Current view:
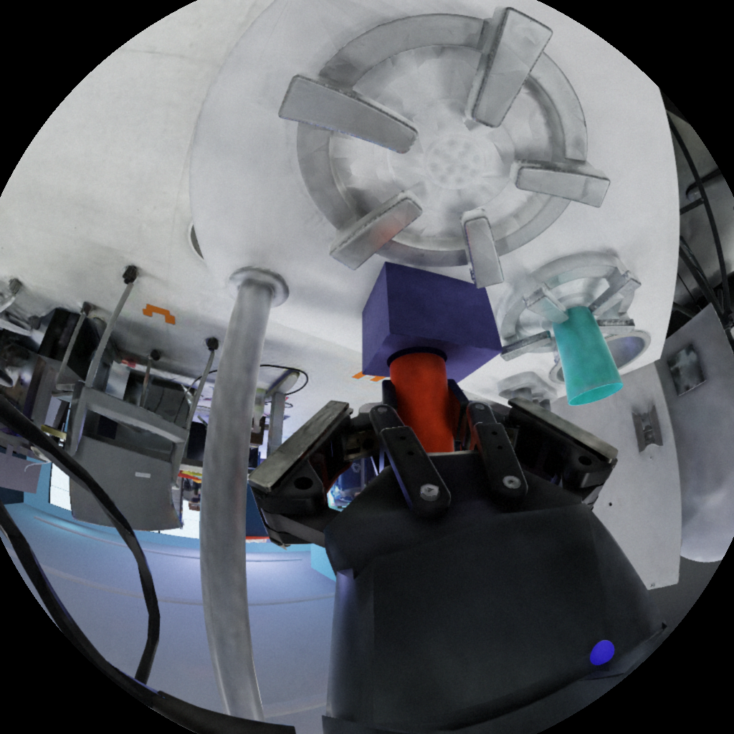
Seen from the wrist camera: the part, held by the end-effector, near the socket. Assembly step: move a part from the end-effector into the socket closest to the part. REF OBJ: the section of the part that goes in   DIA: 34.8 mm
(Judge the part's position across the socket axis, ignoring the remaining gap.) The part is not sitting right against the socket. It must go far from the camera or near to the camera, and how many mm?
Near to the camera, by 2.7 mm.
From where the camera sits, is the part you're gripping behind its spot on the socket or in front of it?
Behind
